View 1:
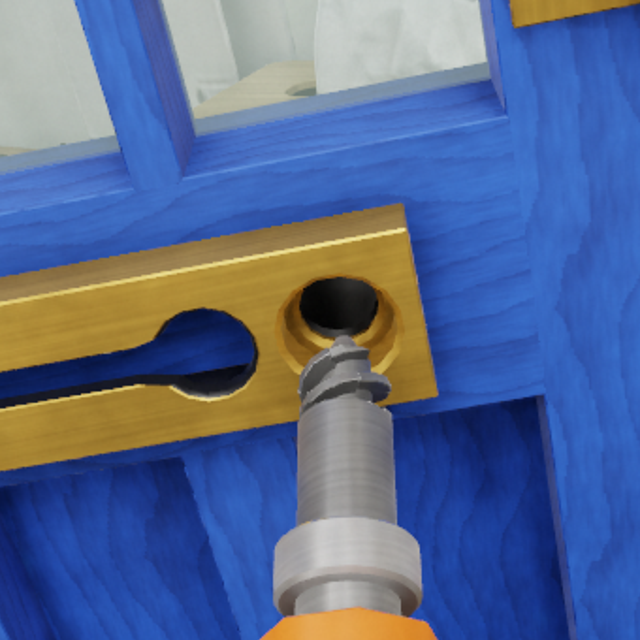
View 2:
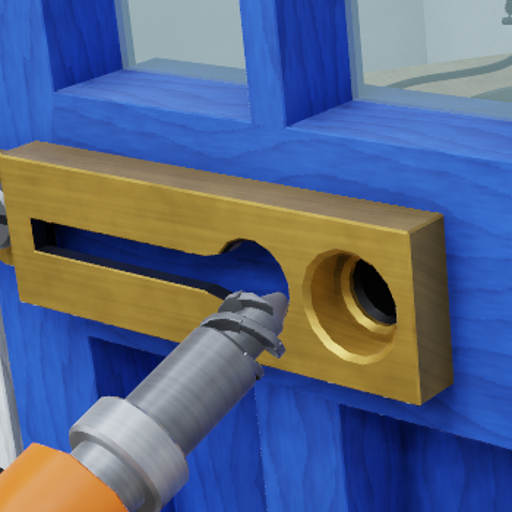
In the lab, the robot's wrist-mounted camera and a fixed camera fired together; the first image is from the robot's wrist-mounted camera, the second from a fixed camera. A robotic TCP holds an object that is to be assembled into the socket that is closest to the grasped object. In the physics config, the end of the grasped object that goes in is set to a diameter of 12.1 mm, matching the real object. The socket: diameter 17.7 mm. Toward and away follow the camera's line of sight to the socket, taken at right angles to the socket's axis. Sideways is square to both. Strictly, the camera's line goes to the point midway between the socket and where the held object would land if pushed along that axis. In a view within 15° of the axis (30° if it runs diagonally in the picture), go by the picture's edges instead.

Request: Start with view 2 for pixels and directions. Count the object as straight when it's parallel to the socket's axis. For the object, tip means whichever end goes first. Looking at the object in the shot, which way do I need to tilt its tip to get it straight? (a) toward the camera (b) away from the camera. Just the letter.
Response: b

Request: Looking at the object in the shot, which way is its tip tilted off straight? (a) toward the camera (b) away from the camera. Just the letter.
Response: a

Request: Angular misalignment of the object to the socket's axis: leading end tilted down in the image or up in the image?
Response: up

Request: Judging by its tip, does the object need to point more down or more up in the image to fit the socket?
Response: down

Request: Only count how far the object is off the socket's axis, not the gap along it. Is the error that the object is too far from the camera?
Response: No

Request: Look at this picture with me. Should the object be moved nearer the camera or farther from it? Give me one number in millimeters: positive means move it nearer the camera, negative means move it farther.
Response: -7 mm
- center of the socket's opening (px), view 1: (339, 330)
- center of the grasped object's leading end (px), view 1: (343, 339)
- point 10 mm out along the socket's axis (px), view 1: (339, 364)
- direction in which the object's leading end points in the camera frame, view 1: [-0.01, -0.77, 0.64]
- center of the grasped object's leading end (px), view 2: (283, 296)
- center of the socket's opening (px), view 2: (350, 306)
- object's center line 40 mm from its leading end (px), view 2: (103, 482)
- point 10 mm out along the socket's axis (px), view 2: (311, 328)
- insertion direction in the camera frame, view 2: [0.58, -0.31, 0.75]
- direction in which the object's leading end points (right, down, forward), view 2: [0.58, -0.62, 0.53]
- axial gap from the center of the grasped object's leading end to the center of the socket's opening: 18 mm
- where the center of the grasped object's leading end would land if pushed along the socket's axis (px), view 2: (357, 257)
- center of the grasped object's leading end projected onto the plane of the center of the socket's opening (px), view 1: (342, 277)
